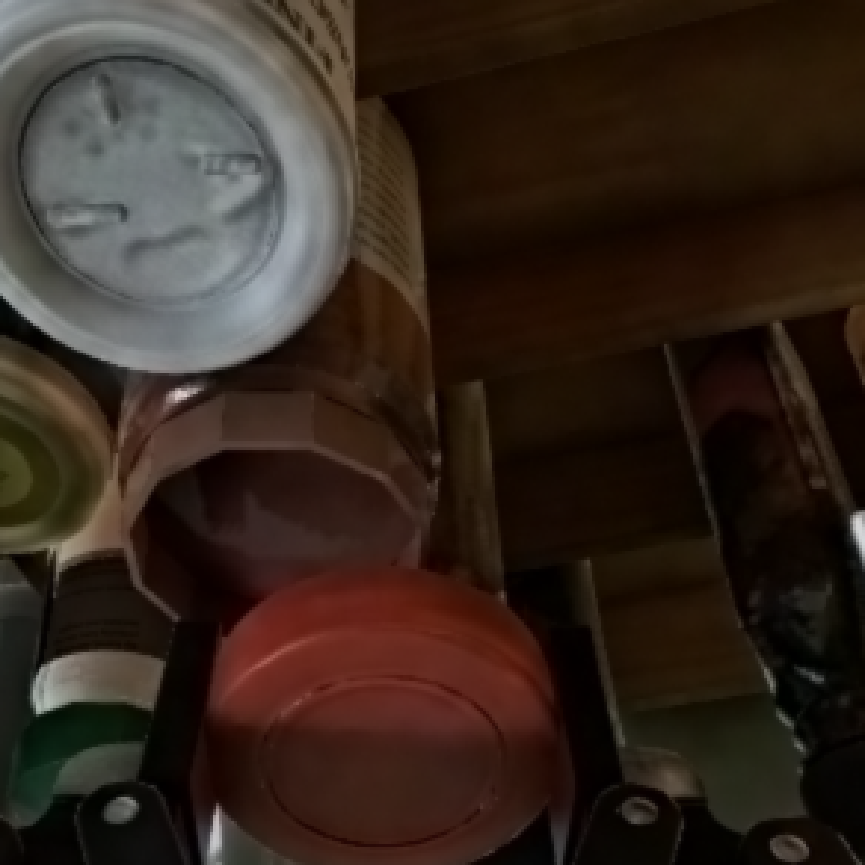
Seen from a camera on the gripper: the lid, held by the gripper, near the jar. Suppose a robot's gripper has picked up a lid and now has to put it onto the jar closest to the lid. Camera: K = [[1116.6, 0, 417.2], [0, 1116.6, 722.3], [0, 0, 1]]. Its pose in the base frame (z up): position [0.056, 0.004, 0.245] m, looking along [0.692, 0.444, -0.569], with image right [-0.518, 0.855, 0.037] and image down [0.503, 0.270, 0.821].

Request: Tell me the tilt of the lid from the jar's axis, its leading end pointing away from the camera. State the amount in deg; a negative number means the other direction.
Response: 11.8

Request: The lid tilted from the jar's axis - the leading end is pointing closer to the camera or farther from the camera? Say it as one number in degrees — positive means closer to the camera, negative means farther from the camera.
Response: -11.8

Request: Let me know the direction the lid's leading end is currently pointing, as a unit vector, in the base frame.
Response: [0.17, 0.11, -0.98]

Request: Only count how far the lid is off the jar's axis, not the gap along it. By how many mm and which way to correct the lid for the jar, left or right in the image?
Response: 16.9 mm left

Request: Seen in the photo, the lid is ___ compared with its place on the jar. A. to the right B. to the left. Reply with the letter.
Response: A

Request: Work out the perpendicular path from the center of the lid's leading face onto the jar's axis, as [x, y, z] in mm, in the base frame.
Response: [-5.4, -21.8, 0.0]

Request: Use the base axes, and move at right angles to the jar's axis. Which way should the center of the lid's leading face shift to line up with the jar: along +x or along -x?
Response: -x

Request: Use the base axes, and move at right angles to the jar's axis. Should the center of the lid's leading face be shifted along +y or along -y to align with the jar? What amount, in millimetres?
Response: 21.8 mm -y

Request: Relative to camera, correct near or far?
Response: Near

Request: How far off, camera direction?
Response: 14.8 mm too far from the camera.

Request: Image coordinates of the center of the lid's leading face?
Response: [381, 704]

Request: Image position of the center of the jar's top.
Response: [277, 558]

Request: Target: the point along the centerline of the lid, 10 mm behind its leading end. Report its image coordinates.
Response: [382, 747]

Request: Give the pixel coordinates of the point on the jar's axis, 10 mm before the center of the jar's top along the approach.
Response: [275, 606]

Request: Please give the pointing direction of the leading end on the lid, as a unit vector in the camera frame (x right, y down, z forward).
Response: [-0.03, -0.69, 0.73]

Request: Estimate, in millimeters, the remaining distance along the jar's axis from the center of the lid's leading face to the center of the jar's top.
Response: 17.7 mm

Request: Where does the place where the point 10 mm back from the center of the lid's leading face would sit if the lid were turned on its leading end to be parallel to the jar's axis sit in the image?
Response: [382, 755]

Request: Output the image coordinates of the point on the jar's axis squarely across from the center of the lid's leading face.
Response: [273, 645]

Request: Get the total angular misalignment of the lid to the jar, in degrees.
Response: 11.9
